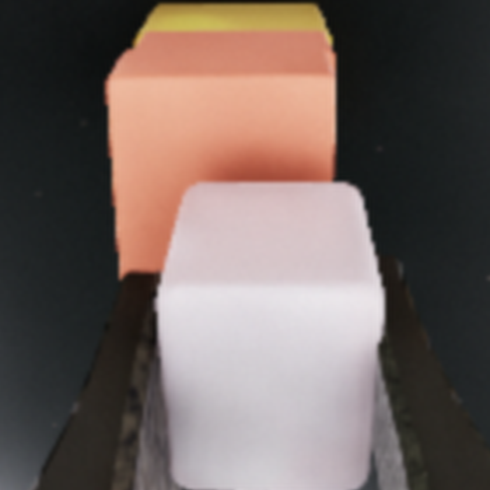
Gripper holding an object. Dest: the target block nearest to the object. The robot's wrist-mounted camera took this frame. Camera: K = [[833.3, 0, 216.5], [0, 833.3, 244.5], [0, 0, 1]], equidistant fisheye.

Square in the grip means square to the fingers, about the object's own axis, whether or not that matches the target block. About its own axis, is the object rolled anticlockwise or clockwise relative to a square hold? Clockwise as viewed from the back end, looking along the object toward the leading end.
clockwise
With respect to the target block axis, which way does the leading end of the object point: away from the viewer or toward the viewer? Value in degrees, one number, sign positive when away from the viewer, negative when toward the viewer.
0
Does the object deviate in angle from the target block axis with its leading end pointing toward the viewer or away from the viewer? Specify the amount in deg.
0 degrees
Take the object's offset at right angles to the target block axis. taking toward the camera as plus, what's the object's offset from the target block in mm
-13.6 mm
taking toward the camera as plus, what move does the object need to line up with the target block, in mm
+13.6 mm
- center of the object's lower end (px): (272, 277)
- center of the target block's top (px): (222, 187)
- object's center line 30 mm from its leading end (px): (270, 395)
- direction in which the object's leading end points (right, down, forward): [0.07, -0.45, 0.89]
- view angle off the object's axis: 29 degrees
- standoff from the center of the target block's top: 2.7 mm
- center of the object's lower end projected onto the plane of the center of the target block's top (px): (271, 269)
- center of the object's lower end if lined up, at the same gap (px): (221, 194)
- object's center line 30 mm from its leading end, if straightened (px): (275, 394)
